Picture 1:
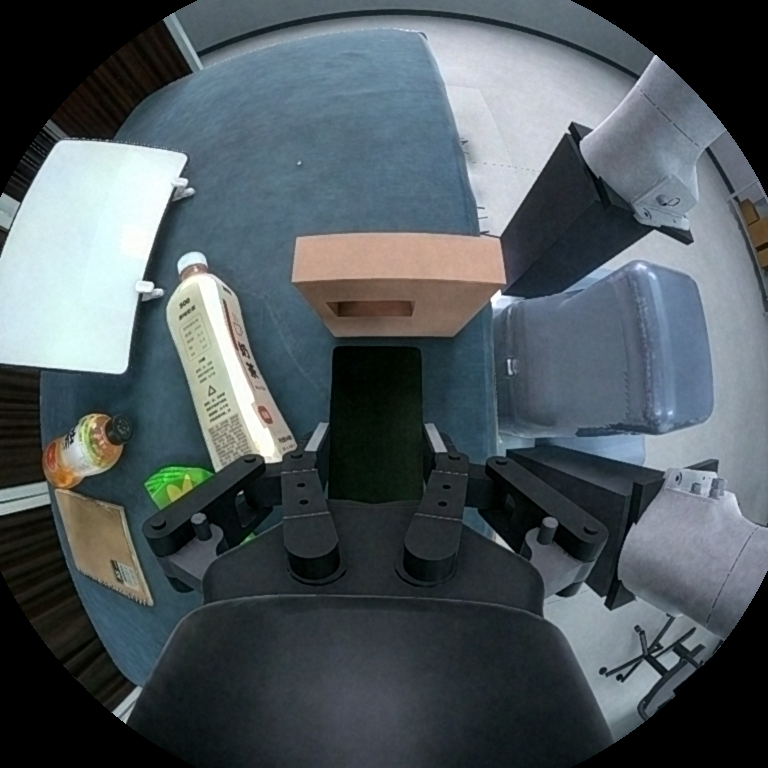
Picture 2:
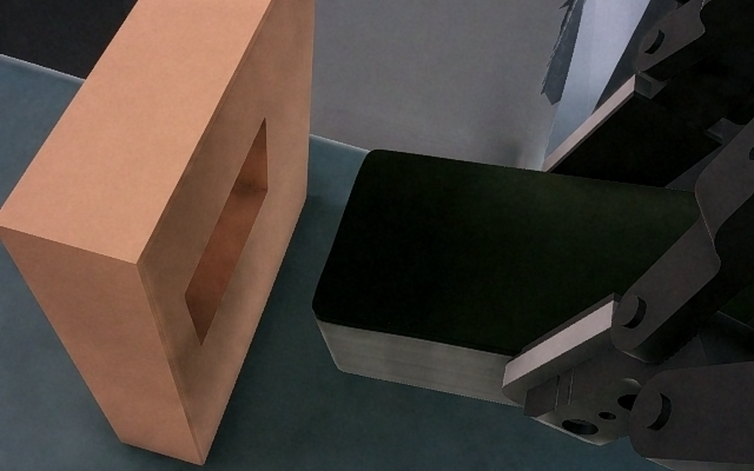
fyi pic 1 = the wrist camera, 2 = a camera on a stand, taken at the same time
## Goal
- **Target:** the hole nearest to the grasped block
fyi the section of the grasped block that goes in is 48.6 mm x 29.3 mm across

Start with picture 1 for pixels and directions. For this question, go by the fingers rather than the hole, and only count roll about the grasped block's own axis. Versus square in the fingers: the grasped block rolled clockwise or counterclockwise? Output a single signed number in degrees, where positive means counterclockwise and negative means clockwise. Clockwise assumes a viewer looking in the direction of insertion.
-2
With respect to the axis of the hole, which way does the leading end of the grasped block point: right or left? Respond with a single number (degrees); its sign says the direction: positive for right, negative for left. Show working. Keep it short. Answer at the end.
Leading end at (376, 354)
50 mm back along its center line: (375, 440)
If it were straight, that would be at (376, 440)
The difference has a component of 1.2 px left
At about 1.77 px/mm, that's 1.2 / 1.77 = 0.7 mm
Its rear end leans asin(0.7 / 50) = 1° that way, so its leading end points right
Answer: +1
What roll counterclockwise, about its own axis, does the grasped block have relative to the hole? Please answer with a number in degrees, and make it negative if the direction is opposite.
-3
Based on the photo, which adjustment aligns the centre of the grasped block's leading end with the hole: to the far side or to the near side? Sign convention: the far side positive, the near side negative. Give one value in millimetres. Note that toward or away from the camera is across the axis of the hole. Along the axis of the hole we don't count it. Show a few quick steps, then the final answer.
Picture 1: leading end at (376, 354), hole at (371, 309)
Picture 2: leading end at (345, 258), hole at (232, 234)
Let g be the gap along the axis, d the offset away from picture 1's camera, and s the offset to the right in picture 1
s ≈ 3.2 mm
In picture 1 it looks 26.5 mm out along the axis: 0.95 g + 0.31 d = 26.5
In picture 2 it looks -1.7 mm across the axis (down is positive): 0.54 d - 0.84 s = -1.7
Solving: g = 27.3 mm, d = 1.8 mm
Answer: -1.8
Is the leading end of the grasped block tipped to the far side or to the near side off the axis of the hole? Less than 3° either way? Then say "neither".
far side
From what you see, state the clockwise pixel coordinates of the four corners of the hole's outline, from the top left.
(325, 301), (416, 300), (411, 316), (334, 317)
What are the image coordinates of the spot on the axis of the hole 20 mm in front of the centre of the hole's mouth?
(371, 341)
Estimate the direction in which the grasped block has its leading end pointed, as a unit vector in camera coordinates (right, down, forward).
[0.01, -0.96, 0.26]
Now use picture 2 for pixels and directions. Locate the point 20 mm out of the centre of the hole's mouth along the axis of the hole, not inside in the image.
(313, 256)
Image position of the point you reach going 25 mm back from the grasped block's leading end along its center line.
(448, 276)
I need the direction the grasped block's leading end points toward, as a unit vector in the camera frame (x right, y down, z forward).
[-0.96, -0.15, 0.22]
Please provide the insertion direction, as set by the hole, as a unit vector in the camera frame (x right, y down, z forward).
[-0.96, -0.27, 0.05]
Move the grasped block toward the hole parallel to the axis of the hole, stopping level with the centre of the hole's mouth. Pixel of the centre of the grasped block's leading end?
(237, 228)
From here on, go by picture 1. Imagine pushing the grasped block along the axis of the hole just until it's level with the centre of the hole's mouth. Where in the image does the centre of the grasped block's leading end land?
(377, 310)
